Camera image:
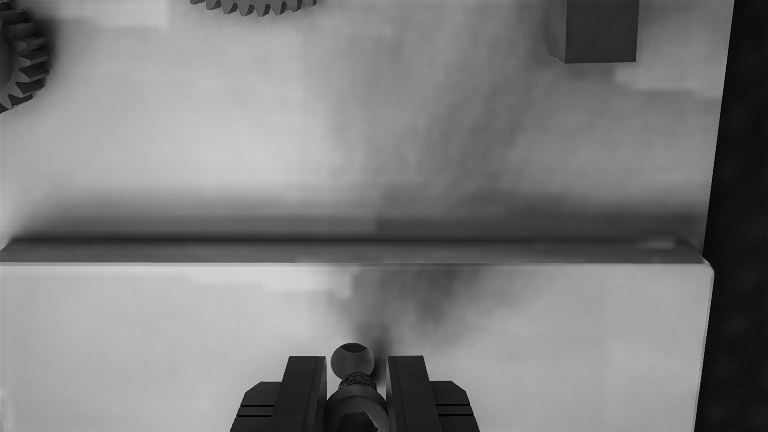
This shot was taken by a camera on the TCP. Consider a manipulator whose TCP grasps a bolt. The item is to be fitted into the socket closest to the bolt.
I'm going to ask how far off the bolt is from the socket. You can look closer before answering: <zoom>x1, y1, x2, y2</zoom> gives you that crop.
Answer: <zoom>290, 302, 420, 432</zoom>
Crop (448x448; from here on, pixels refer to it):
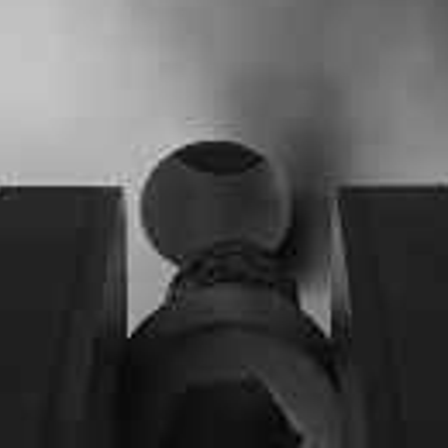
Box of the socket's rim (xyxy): [142, 142, 288, 274]
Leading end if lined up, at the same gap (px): [214, 224]
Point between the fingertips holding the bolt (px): [226, 408]
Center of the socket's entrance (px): [215, 209]
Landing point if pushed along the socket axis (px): [233, 290]
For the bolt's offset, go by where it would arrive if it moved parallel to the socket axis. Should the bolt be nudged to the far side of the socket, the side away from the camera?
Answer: No
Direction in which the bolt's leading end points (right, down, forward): [-0.02, -0.04, 1.00]
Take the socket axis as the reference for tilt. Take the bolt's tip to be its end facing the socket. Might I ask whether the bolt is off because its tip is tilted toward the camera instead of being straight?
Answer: No
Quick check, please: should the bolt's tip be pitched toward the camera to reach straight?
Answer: Yes
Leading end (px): [232, 306]
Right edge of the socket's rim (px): [289, 213]
